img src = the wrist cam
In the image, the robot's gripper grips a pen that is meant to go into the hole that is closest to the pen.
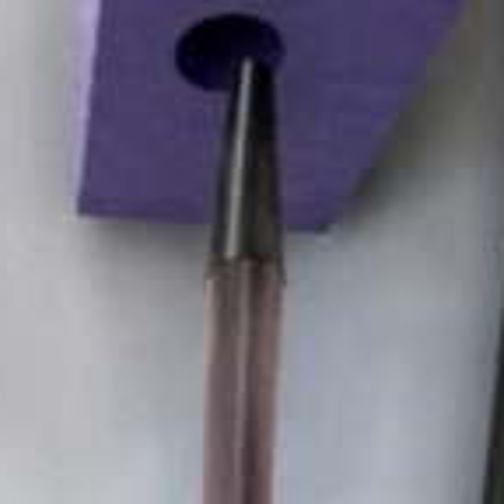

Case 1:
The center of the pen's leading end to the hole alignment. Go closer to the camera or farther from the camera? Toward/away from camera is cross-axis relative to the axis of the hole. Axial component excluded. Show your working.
Leading end at (252, 66), hole at (229, 55)
Gap along the axis ≈ 2.4 mm
Pushed straight in, it lands at (254, 30)
Its miss has a component of 23.9 px closer to the camera
Scale that way ≈ 7.79 px/mm
Offset = 23.9 / 7.79 = 3.1 mm
So: farther
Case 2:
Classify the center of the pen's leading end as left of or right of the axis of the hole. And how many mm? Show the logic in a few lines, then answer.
Leading end at (252, 66), hole at (229, 55)
Gap along the axis ≈ 2.4 mm
Pushed straight in, it lands at (254, 30)
Its miss has a component of 24.0 px right
Scale that way ≈ 10.82 px/mm
Offset = 24.0 / 10.82 = 2.2 mm
So: 2.2 mm right
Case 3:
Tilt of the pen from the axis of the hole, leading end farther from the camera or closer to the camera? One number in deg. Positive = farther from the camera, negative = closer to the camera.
9
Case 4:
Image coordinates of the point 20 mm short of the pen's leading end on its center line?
(243, 321)
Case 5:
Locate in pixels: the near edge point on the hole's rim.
(229, 13)
